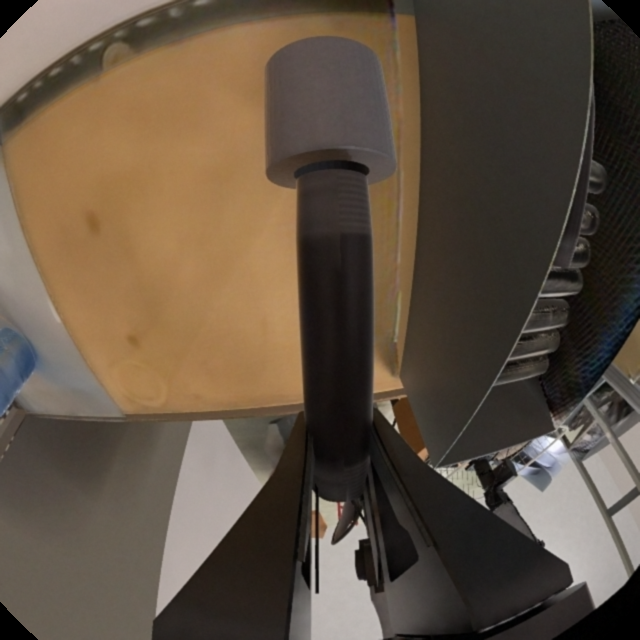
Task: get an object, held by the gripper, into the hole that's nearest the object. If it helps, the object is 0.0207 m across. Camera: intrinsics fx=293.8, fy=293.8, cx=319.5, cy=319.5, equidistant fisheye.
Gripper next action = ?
Move the object 15.8 mm away from the camera. Then slide it straight in.
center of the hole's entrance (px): x=331, y=173
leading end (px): x=332, y=180
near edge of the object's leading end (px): x=331, y=169
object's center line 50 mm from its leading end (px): x=337, y=358
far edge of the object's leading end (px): x=332, y=189
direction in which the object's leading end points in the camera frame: [-0.04, -0.98, -0.18]
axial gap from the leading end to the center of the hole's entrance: 7.4 mm
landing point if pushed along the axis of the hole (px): x=330, y=156
